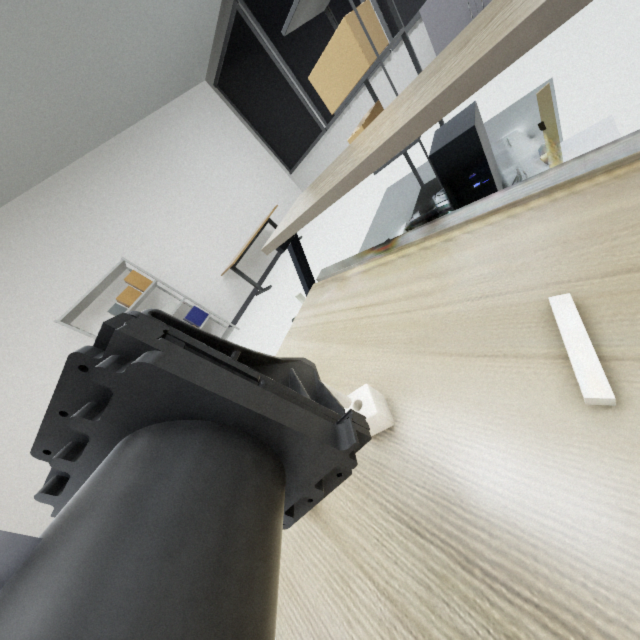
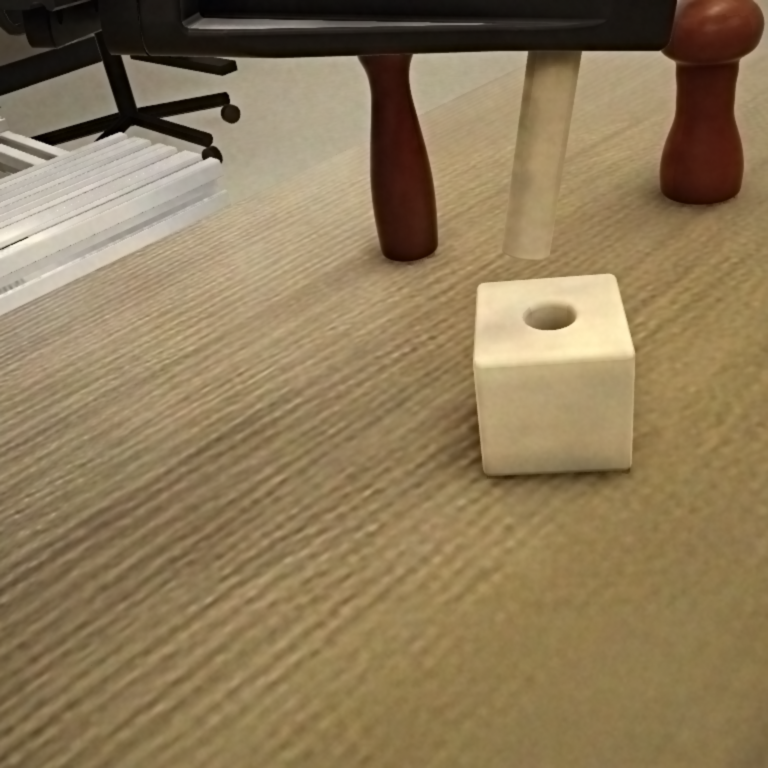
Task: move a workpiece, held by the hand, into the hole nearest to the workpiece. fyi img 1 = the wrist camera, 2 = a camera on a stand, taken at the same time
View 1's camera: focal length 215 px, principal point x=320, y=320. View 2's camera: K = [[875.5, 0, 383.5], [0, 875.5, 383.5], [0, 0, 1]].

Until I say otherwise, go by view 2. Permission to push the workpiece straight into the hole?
No. Swing the workpiece's tail end 10.5° to the left and 9.6° toward the viewer, pivoting on its leading end. Shift the workpiece 4 mm to the right. Then slide it straight in.
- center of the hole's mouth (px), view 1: x=357, y=404
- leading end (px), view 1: x=348, y=403
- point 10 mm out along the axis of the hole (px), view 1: x=350, y=400
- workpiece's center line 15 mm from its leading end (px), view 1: x=333, y=395
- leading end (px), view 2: x=525, y=253
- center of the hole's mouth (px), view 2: x=549, y=313
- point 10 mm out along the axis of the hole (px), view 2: x=548, y=268
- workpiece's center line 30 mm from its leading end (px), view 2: x=549, y=85
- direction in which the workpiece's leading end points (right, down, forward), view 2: [-0.07, 0.89, 0.46]
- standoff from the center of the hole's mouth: 13 mm
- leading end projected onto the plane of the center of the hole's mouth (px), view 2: x=528, y=315
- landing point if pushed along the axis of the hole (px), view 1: x=358, y=409
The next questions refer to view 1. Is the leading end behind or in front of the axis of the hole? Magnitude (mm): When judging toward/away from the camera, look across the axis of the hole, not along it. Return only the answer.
in front, 3 mm
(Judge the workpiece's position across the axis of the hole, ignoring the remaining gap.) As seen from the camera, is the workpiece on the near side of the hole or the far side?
near
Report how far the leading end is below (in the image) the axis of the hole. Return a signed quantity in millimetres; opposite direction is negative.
3
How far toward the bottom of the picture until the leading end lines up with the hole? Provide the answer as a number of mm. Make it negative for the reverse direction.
-3
